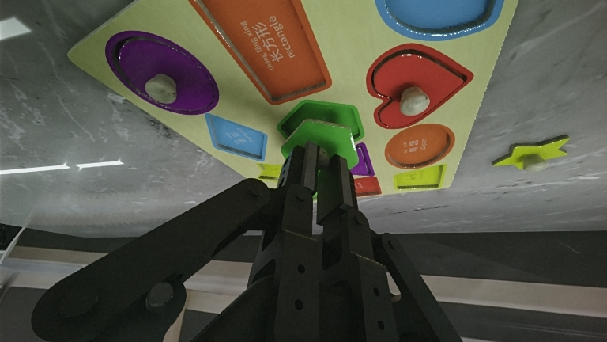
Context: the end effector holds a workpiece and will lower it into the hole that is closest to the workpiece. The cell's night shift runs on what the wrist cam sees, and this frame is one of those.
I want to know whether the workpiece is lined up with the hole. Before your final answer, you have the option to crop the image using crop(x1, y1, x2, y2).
crop(220, 60, 370, 210)
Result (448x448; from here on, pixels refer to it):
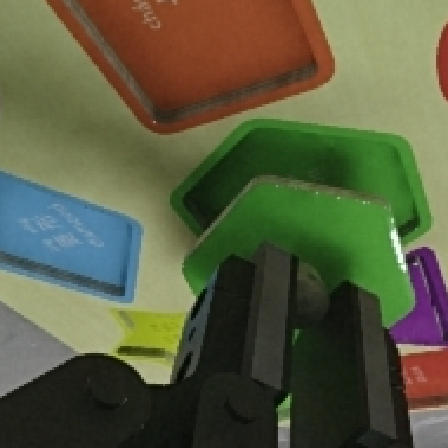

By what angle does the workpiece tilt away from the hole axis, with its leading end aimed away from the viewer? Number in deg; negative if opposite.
21

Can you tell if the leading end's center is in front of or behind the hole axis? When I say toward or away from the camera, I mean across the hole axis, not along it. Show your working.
Leading end at (299, 276), hole at (302, 213)
Gap along the axis ≈ 13.8 mm
Pushed straight in, it lands at (300, 223)
Its miss has a component of 10.1 px away from the viewer
Scale that way ≈ 2.8 px/mm
Offset = 10.1 / 2.8 = 3.6 mm
=> behind

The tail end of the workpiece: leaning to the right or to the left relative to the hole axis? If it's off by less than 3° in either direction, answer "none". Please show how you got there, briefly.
Leading end at (299, 276)
10 mm back along its center line: (299, 305)
If it were straight, that would be at (299, 317)
The difference has a component of 0.2 px to the right
At about 4.9 px/mm, that's 0.2 / 4.9 = 0.0 mm
Its tail end leans asin(0.0 / 10) = 0° that way
=> none

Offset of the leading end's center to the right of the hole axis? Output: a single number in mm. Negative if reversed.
-0.5

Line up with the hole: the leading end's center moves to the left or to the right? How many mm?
right, 0.5 mm
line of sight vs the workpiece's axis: 36°
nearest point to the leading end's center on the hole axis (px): (302, 267)
